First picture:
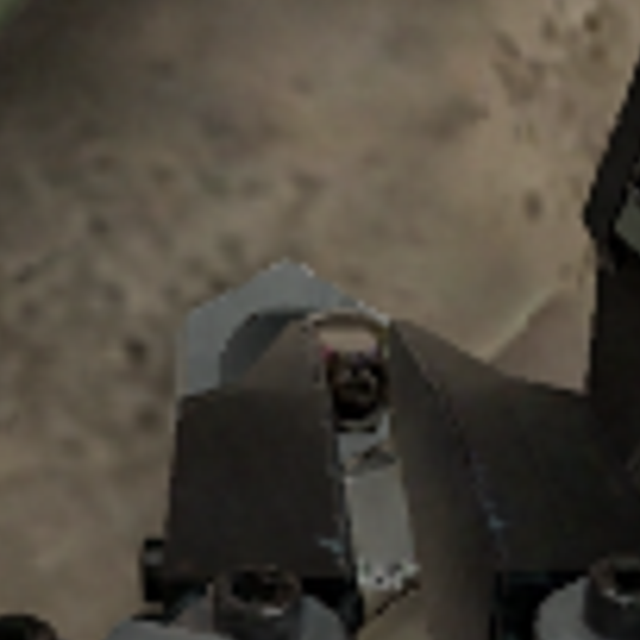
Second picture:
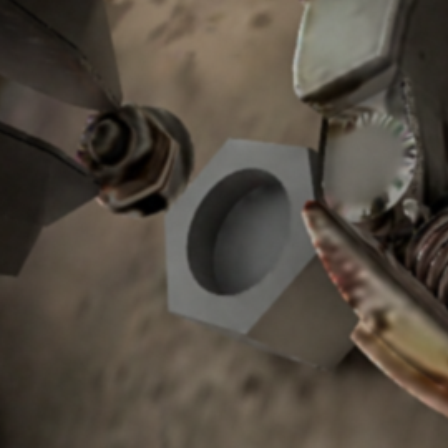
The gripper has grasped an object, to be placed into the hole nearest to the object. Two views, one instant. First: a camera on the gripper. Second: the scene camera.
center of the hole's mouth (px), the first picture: (289, 375)
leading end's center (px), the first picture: (339, 370)
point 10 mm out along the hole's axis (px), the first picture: (303, 366)
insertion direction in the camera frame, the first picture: [-0.11, 0.06, 0.99]
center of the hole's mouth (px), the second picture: (236, 230)
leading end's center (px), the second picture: (141, 162)
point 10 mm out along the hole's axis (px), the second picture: (190, 206)
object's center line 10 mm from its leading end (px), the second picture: (109, 140)
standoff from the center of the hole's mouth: 22.6 mm
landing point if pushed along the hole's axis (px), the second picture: (251, 220)
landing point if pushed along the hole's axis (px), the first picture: (302, 391)

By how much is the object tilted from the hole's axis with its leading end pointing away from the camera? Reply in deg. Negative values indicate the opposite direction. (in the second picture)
23.9

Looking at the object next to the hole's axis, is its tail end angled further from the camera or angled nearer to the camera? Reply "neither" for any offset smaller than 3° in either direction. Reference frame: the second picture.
nearer

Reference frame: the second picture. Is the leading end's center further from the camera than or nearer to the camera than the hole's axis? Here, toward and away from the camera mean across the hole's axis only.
nearer

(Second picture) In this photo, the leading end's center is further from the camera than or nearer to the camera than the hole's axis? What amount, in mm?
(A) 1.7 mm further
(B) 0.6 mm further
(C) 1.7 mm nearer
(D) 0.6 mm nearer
C

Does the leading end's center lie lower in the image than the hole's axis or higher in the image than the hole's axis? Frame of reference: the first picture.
lower

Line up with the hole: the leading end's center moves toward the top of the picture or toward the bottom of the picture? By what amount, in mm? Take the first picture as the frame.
up, 2.1 mm

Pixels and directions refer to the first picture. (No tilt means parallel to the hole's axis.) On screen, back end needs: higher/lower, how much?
Higher, 23.9°

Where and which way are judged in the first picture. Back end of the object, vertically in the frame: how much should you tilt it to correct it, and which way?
23.9°, up
